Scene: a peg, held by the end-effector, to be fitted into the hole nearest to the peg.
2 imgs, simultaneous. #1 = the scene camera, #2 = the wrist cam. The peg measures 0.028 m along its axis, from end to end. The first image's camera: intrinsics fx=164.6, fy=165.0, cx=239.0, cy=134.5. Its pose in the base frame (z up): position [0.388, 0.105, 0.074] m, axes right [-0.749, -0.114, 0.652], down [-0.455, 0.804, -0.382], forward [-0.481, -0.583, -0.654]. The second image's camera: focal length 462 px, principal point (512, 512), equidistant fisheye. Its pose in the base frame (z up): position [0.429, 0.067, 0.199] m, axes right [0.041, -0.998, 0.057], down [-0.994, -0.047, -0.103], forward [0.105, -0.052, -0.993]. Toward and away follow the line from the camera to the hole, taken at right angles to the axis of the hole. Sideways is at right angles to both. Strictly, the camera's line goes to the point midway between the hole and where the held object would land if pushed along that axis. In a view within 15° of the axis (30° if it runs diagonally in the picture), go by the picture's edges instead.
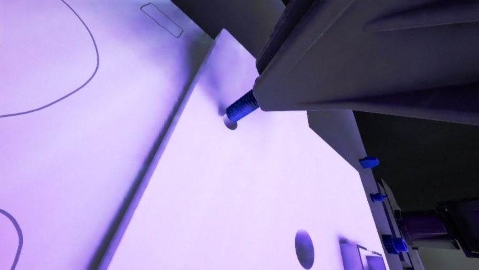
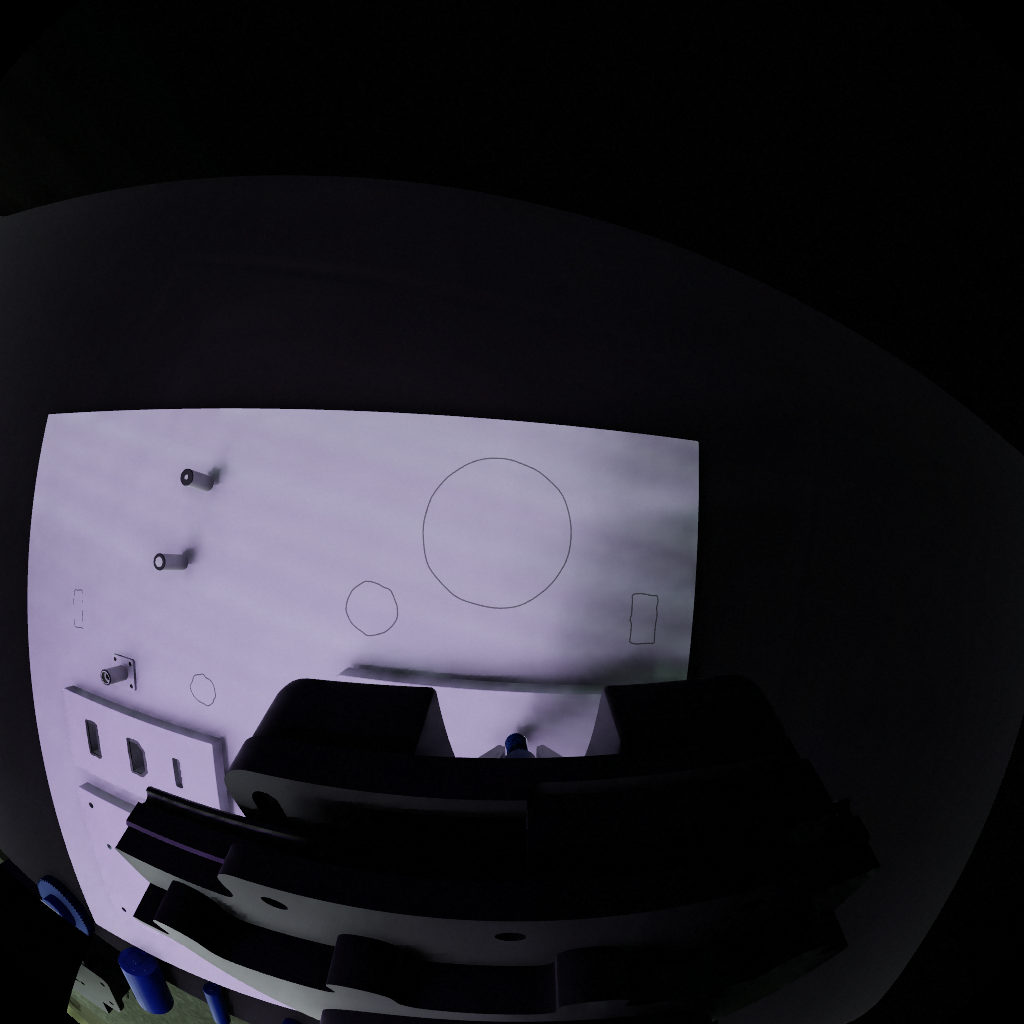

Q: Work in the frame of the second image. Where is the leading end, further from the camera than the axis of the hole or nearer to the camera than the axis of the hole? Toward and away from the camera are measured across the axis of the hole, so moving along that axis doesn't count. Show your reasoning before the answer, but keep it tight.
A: The second image: leading end at (515, 741), hole at (516, 743)
The first image: leading end at (231, 114), hole at (230, 121)
Let g be the gap along the axis, d the offset away from the second image's camera, and s the offset to the right in the second image
s ≈ -0.2 mm
In the second image it looks -1.0 mm out along the axis: 0.39 g + 0.92 d = -1.0
In the first image it looks 2.3 mm out along the axis: 0.76 g + 0.45 d + 0.48 s = 2.3
Solving: g = 5.1 mm, d = -3.2 mm
So: Nearer

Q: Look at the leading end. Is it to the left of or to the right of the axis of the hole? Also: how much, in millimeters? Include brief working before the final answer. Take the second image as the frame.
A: Leading end at (515, 741), hole at (516, 743)
Gap along the axis ≈ 5.2 mm
Pushed straight in, it lands at (514, 736)
Its miss has a component of 0.4 px to the left
Scale that way ≈ 2.48 px/mm
Offset = 0.4 / 2.48 = 0.2 mm
So: Left, 0.2 mm

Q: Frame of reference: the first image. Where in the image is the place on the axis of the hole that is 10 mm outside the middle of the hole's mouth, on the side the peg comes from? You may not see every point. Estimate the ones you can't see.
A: (243, 112)

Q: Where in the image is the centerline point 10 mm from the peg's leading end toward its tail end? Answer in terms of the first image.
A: (246, 104)

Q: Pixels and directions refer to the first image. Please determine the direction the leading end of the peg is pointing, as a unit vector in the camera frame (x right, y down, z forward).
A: [-0.68, 0.37, 0.63]

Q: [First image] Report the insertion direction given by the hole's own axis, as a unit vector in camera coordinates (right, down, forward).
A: [-0.65, 0.38, 0.65]

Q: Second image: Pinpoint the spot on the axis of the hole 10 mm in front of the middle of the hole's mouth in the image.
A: (518, 753)

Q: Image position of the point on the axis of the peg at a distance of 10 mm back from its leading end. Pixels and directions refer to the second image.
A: (517, 752)

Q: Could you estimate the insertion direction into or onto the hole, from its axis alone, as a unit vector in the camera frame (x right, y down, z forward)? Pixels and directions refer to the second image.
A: [-0.06, 0.10, 0.99]

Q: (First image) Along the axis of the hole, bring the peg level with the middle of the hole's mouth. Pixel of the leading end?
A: (225, 119)

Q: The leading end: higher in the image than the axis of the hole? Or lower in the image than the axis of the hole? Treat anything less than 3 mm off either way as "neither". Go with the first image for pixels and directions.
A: neither

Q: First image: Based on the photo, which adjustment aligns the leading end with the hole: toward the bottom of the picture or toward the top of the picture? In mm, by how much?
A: Down, 2.3 mm

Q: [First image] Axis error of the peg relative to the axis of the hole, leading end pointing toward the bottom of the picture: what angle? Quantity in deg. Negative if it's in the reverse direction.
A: -2
